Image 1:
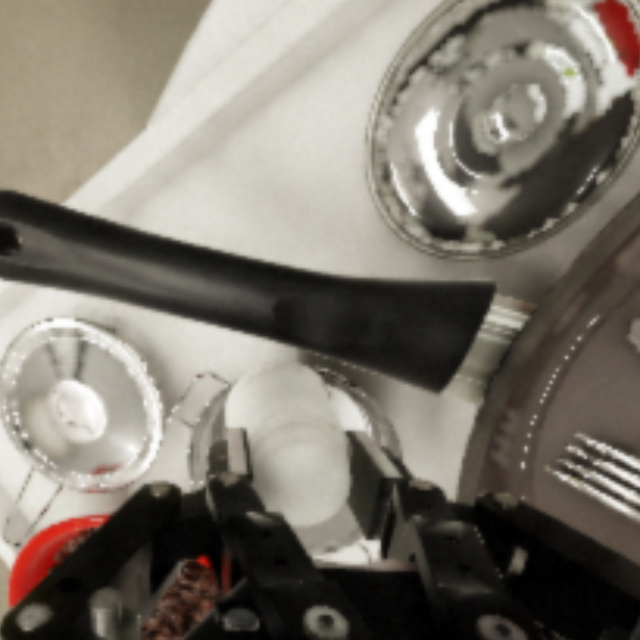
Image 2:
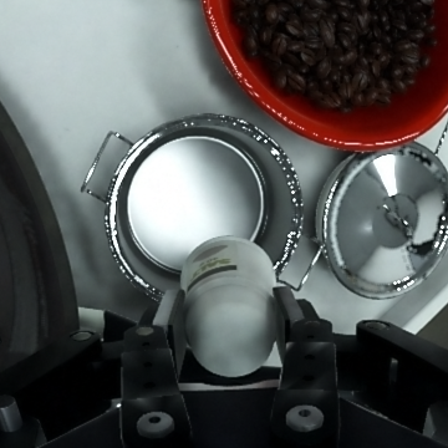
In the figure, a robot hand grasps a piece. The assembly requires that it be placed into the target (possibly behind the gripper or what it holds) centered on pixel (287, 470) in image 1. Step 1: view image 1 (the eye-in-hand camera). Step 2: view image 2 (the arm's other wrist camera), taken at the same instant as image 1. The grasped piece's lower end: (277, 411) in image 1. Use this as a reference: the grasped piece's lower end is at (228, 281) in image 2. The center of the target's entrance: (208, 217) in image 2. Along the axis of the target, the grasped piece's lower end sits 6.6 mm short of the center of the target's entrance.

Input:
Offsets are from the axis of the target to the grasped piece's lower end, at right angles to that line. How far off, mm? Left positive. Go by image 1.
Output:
11 mm

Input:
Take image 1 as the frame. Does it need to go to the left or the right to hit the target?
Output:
right

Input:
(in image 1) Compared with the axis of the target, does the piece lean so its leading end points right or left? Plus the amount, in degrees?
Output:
left, 13°

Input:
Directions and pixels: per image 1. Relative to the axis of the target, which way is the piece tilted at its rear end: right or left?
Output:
right

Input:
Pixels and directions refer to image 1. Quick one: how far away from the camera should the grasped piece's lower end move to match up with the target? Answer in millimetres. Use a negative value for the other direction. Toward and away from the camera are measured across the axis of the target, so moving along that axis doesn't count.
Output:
30

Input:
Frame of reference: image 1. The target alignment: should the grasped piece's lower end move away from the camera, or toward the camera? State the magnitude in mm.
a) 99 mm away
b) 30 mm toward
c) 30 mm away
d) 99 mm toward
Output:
c
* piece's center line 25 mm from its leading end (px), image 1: (285, 434)
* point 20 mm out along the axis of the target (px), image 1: (283, 490)
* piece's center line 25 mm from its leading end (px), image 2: (229, 299)
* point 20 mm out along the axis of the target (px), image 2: (217, 225)
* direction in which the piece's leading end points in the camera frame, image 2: [-0.08, -0.09, 0.99]
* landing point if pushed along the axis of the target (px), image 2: (225, 276)
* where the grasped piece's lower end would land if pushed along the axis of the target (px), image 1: (279, 407)

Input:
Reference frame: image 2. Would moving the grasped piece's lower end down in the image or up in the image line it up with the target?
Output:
up

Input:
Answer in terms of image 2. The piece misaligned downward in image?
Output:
Yes
